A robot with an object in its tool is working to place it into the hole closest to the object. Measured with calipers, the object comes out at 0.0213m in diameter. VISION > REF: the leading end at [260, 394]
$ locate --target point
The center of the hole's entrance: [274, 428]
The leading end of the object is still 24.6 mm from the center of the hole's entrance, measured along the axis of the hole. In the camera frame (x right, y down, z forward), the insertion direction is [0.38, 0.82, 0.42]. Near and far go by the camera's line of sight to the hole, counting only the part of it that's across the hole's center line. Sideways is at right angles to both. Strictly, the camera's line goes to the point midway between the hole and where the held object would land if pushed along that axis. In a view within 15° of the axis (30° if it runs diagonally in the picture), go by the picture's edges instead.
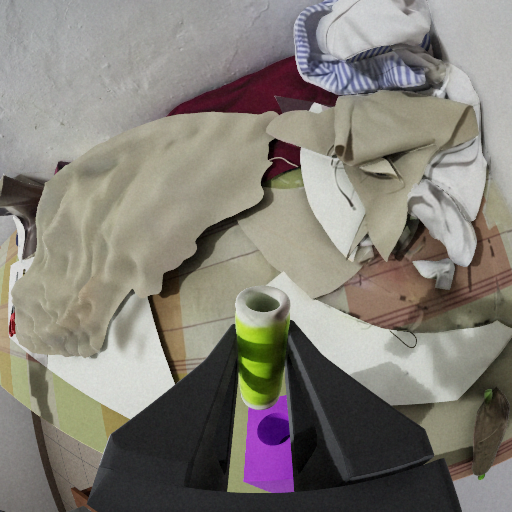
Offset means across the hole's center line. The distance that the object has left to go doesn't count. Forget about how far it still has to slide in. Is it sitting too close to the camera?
No
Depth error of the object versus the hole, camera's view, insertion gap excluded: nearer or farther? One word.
farther
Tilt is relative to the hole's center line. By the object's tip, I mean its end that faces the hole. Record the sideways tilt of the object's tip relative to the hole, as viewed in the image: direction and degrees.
Left, 19°
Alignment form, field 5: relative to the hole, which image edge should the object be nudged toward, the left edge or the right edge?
Left edge
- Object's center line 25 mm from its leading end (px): [261, 367]
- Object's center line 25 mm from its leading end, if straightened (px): [240, 369]
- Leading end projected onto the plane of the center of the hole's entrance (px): [275, 413]
